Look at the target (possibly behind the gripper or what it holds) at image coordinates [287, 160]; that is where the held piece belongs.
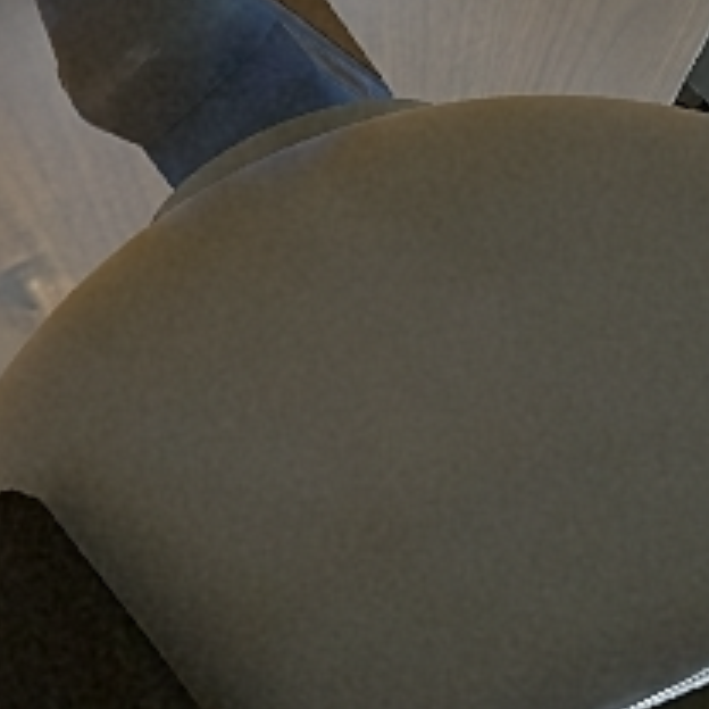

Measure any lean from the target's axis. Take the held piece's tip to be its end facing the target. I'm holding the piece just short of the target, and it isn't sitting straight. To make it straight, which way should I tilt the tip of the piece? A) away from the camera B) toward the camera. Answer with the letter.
A

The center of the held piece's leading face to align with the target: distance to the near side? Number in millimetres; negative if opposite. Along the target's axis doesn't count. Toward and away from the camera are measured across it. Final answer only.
1.8

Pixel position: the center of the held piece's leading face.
[308, 204]

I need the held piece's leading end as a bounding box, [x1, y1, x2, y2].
[143, 97, 464, 287]

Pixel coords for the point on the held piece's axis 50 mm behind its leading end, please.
[445, 529]

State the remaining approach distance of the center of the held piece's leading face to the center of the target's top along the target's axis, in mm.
8.3 mm

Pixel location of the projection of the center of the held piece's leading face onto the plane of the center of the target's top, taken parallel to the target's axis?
[287, 166]

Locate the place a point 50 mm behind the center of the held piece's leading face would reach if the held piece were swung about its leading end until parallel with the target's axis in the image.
[484, 507]
